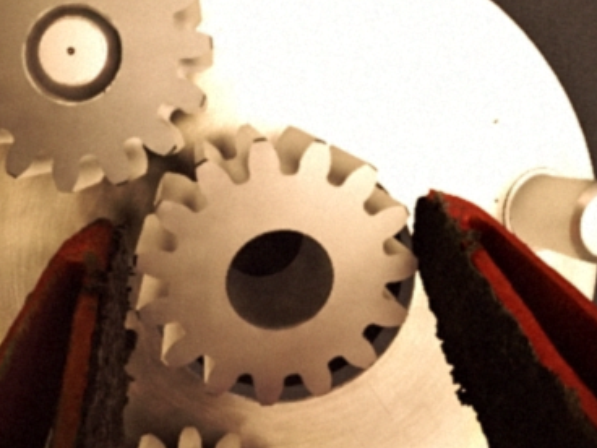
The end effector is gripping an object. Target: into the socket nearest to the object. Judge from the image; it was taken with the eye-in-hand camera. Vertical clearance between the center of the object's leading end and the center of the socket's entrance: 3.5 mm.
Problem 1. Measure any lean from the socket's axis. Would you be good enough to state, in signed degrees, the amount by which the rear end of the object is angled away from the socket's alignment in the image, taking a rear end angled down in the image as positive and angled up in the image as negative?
+5°
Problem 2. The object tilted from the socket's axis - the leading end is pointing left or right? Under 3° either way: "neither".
neither
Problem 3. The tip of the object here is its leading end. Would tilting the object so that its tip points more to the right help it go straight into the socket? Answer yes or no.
yes
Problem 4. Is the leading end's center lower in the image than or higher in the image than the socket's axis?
higher
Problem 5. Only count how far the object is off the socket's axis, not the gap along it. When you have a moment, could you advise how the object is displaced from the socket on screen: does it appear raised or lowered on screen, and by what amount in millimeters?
Raised, 9.3 mm
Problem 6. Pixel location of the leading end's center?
(261, 237)
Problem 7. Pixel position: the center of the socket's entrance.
(285, 281)
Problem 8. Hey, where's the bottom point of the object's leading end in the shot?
(258, 342)
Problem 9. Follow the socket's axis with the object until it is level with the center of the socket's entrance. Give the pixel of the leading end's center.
(260, 234)
